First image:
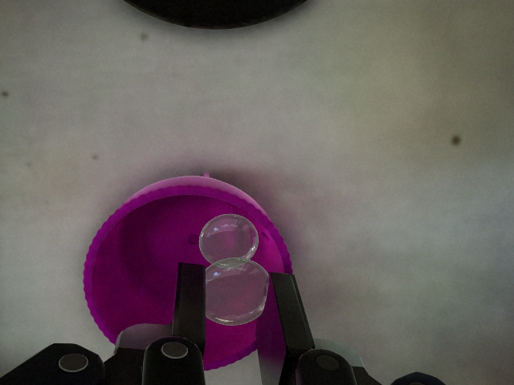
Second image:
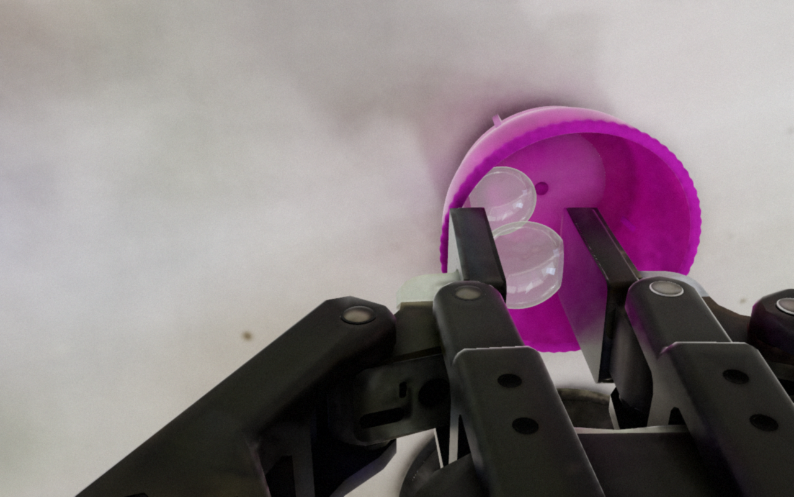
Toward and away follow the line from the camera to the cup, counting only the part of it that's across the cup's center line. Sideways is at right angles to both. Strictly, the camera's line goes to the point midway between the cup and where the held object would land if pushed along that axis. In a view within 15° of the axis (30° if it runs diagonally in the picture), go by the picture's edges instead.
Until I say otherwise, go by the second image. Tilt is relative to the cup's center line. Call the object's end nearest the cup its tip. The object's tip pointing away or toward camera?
away
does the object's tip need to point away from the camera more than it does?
no
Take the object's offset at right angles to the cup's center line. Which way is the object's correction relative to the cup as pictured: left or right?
Right
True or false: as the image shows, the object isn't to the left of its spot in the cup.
False
